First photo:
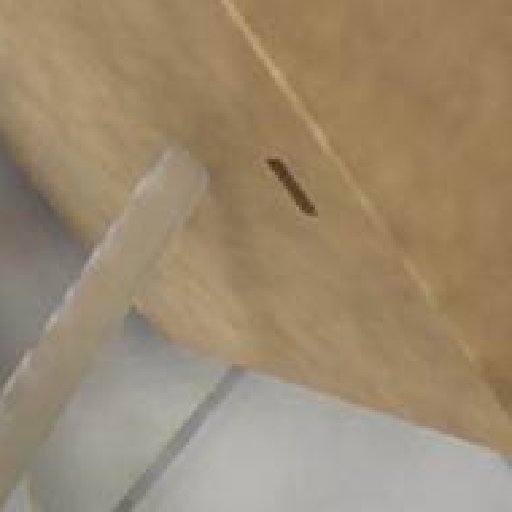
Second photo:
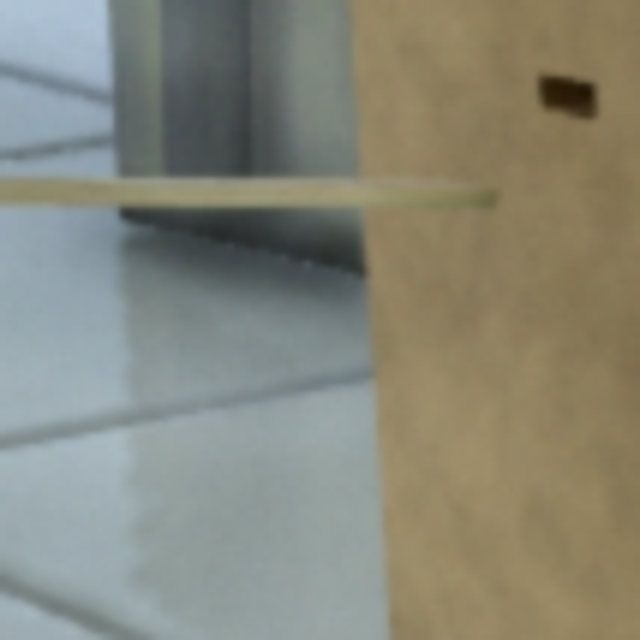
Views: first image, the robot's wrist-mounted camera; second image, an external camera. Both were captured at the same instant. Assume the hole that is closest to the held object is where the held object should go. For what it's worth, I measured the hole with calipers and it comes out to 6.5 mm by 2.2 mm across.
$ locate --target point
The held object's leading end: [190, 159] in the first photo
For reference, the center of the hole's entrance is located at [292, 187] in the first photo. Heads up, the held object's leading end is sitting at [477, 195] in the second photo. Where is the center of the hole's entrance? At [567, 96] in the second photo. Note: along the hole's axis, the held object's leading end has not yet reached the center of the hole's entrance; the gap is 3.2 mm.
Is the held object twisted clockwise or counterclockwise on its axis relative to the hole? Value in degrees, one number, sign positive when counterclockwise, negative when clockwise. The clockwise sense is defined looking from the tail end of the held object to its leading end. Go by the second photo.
1

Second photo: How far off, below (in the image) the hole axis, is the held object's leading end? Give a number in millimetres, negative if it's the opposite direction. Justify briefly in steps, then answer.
Leading end at [477, 195], hole at [567, 96]
Gap along the axis ≈ 3.2 mm
Pushed straight in, it lands at [523, 188]
Its miss has a component of 83.4 px down in the image
Scale that way ≈ 16.65 px/mm
Offset = 83.4 / 16.65 = 5.0 mm
Answer: 5.0

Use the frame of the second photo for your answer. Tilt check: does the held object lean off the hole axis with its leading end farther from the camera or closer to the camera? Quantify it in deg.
Farther, 9 degrees

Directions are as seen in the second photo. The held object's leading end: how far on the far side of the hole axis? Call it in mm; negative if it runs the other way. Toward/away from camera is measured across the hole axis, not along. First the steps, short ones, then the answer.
The second photo: leading end at [477, 195], hole at [567, 96]
The first photo: leading end at [190, 159], hole at [292, 187]
Let g be the gap along the axis, d the offset away from the second photo's camera, and s the offset downward in the second photo
s ≈ 5.0 mm
In the second photo it looks 6.2 mm out along the axis: 0.87 g + 0.49 d = 6.2
In the first photo it looks -8.1 mm across the axis (right is positive): -0.97 d - 0.26 s = -8.1
Solving: g = 3.2 mm, d = 7.0 mm
Answer: 7.0

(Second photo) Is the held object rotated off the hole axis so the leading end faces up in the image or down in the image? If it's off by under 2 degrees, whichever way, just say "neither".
Down

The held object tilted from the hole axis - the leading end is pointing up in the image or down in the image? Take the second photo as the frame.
Down

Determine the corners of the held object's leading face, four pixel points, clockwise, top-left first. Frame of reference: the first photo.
[166, 140], [174, 138], [214, 178], [206, 179]

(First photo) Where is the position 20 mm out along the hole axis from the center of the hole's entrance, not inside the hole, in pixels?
[132, 354]

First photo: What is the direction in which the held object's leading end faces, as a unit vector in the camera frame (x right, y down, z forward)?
[0.53, -0.79, 0.31]

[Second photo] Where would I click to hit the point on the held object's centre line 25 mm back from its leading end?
[132, 191]

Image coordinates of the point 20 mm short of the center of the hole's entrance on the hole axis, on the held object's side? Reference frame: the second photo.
[268, 141]

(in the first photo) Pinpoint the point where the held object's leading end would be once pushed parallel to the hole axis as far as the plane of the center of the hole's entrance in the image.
[214, 135]

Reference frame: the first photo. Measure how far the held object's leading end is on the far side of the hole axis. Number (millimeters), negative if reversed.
3.4

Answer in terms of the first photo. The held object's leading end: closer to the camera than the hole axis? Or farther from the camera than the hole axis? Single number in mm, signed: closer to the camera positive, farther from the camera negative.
-3.4
